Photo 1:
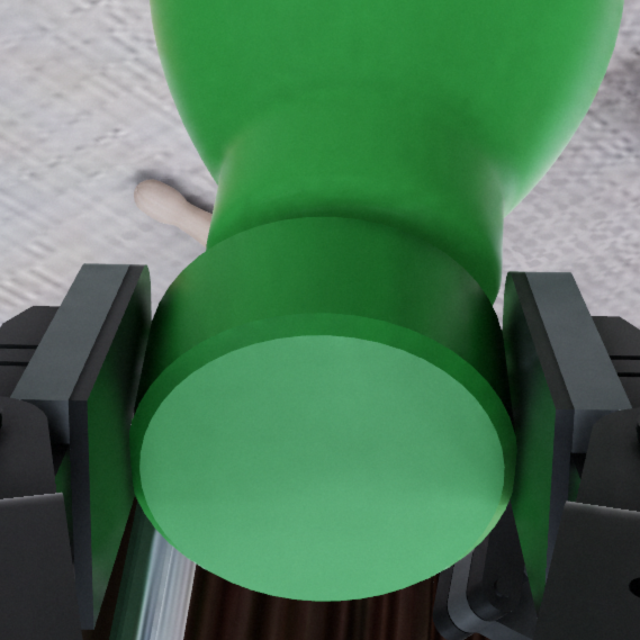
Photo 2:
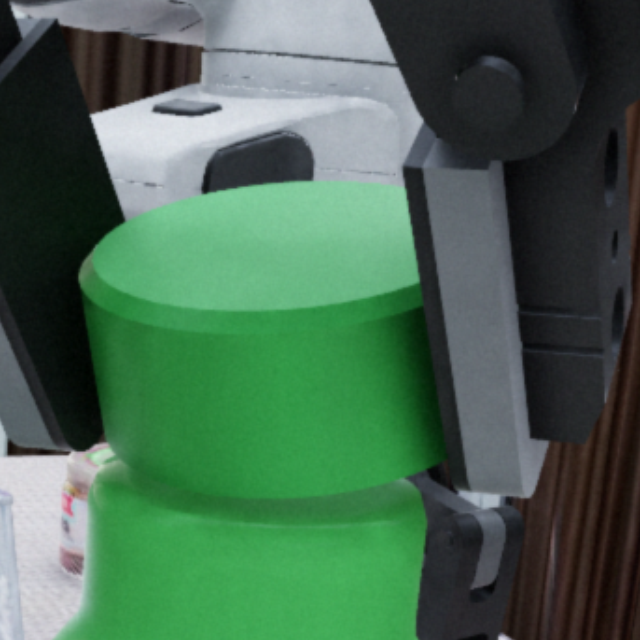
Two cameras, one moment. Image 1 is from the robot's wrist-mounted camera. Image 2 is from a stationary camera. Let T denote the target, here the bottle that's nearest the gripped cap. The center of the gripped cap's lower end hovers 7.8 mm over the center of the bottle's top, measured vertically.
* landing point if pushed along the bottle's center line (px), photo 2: (295, 476)
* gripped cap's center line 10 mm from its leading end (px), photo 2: (294, 310)
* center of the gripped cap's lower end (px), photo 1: (326, 363)
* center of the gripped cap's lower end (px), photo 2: (302, 402)

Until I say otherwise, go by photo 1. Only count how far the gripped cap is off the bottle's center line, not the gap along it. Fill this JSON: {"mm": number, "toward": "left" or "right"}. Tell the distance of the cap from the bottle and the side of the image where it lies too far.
{"mm": 2, "toward": "left"}

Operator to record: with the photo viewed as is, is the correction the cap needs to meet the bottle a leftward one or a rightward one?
Rightward

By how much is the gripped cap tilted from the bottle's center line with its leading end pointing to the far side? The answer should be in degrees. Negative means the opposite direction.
+16

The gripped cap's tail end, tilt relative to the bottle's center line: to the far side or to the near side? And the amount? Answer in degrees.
16° to the near side

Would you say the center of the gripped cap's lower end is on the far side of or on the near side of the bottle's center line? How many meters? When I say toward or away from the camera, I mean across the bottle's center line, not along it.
0.004 m to the far side

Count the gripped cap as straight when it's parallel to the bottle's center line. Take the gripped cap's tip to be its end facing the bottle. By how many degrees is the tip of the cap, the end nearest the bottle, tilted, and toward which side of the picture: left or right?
3° to the left

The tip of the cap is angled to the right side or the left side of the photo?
It is angled to the left side.
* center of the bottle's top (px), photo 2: (262, 481)
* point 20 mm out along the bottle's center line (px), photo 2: (279, 284)
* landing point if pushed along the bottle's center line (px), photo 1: (333, 306)
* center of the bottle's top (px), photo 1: (351, 286)
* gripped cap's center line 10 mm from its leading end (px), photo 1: (323, 425)
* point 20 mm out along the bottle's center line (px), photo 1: (333, 441)

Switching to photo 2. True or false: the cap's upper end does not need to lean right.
false

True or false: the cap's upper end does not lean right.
true

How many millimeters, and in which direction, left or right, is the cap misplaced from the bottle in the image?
3 mm, right

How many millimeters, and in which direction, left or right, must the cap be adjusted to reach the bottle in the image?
3 mm, left
